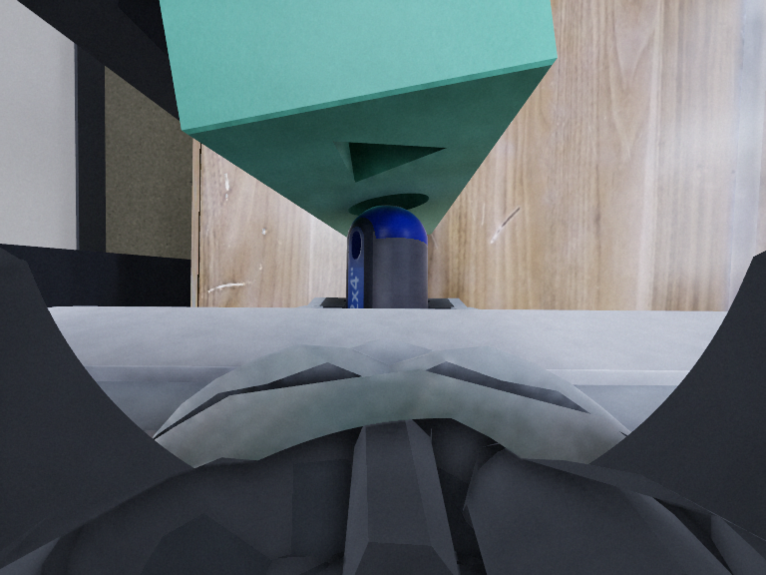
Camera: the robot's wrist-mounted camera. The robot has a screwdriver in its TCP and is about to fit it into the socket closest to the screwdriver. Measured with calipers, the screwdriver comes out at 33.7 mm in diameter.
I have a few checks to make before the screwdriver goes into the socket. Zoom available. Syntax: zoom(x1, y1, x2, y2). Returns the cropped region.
zoom(290, 170, 460, 340)
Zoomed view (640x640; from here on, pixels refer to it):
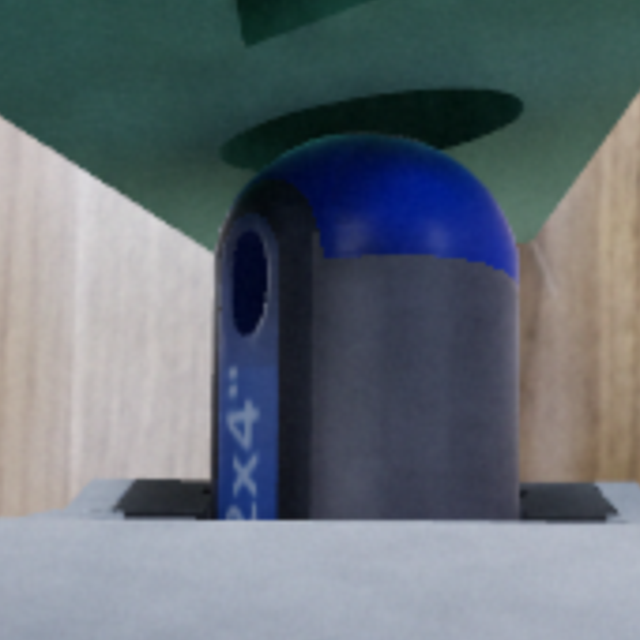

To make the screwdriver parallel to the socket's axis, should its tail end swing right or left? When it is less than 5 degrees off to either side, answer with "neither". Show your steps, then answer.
Leading end at (366, 148)
30 mm back along its center line: (365, 412)
If it were straight, that would be at (406, 411)
The difference has a component of 40.1 px left
At about 8.97 px/mm, that's 40.1 / 8.97 = 4.5 mm
Its tail end leans asin(4.5 / 30) = 9° that way, so its leading end points right
Final answer: right

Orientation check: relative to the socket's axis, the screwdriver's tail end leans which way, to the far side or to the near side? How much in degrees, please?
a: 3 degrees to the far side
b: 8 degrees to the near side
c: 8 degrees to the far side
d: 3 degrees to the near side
b

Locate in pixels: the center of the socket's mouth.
(371, 134)

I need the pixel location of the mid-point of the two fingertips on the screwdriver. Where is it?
(363, 542)

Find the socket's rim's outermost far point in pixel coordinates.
(375, 164)

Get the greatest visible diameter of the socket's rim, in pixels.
309

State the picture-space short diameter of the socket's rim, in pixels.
68

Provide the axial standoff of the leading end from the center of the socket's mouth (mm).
1.6

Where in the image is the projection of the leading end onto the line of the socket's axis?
(373, 149)

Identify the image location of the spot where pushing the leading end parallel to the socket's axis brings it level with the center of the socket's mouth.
(364, 134)
